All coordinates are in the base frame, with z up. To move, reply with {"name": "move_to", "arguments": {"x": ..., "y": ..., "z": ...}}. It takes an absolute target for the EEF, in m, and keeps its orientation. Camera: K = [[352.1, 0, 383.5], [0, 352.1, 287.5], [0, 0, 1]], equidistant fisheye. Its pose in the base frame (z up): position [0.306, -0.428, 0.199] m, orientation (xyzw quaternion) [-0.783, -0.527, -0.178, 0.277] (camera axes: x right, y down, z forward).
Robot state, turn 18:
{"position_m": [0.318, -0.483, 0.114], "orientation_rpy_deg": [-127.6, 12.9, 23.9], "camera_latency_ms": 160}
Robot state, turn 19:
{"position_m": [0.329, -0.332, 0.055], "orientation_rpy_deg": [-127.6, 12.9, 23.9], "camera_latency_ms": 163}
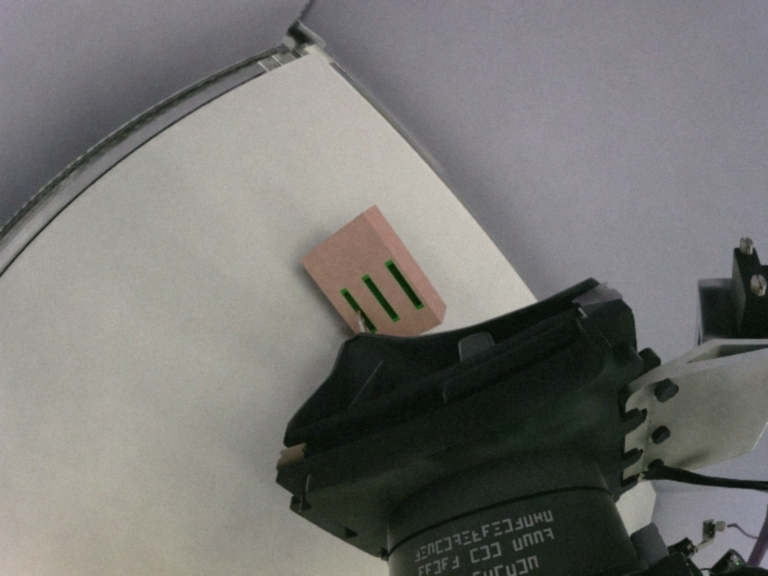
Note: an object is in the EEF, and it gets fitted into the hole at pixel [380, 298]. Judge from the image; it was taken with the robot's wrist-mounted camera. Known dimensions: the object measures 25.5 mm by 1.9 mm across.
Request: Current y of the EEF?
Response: -0.332
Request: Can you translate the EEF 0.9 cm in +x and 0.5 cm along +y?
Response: {"name": "move_to", "arguments": {"x": 0.338, "y": -0.327, "z": 0.055}}
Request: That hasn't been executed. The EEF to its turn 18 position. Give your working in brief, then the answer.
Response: Now at [0.329, -0.332, 0.055]
Move by [-0.011, -0.151, 0.059]
x: 0.329 - 0.011 = 0.318
y: -0.332 - 0.151 = -0.483
z: 0.055 + 0.059 = 0.114
Final answer: {"name": "move_to", "arguments": {"x": 0.318, "y": -0.483, "z": 0.114}}
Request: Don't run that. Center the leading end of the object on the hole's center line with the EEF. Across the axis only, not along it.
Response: {"name": "move_to", "arguments": {"x": 0.322, "y": -0.328, "z": 0.068}}
